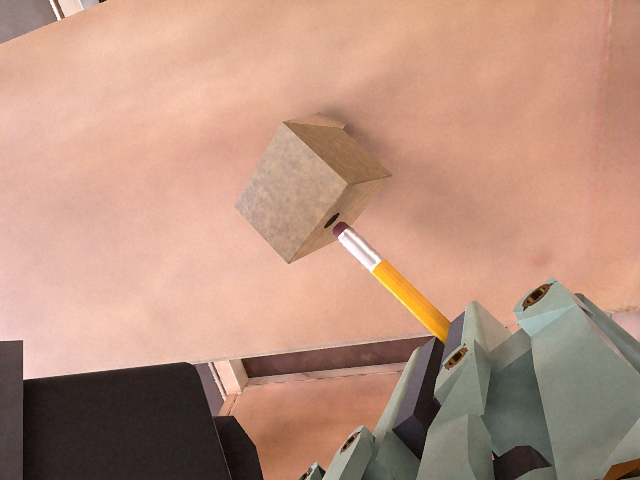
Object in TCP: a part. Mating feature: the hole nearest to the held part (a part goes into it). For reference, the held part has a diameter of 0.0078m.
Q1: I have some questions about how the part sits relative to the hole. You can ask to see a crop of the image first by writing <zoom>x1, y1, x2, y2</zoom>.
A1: <zoom>280, 180, 380, 280</zoom>
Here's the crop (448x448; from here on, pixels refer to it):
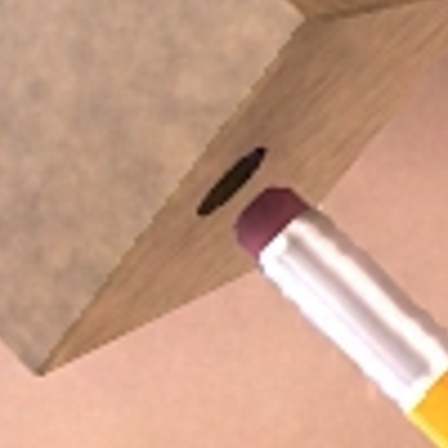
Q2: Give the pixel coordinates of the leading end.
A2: [254, 206]
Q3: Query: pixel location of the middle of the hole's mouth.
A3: [232, 182]
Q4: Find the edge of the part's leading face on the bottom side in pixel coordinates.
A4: [227, 234]
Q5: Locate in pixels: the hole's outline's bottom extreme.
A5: [198, 216]
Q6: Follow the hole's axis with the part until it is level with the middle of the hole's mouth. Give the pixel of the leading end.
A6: [234, 186]
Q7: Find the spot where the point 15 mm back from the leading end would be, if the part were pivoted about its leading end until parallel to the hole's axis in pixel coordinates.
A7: [376, 326]
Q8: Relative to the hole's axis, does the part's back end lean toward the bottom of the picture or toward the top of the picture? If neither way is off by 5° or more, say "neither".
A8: neither
